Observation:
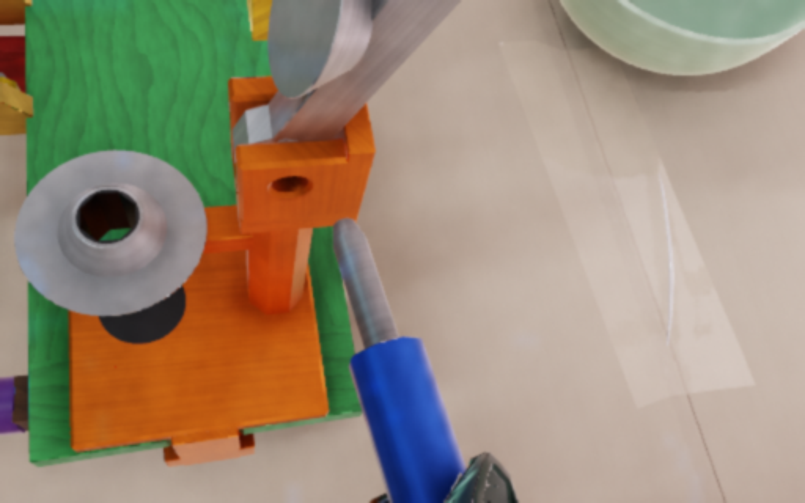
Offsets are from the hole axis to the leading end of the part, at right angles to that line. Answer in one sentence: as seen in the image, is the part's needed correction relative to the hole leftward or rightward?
Its needed correction is leftward.

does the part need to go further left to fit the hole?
yes

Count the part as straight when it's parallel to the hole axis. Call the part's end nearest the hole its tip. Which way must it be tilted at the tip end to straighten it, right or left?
right

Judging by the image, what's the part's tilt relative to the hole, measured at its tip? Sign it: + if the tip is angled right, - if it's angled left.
-7°

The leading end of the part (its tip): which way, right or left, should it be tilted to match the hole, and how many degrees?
Right, 7°

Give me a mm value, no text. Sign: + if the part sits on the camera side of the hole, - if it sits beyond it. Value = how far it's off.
-1.2

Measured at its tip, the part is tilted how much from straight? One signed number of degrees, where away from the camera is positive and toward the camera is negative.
+2°

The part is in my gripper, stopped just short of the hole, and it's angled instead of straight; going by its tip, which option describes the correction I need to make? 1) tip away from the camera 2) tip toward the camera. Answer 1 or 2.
2

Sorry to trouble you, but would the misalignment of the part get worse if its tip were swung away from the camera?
Yes
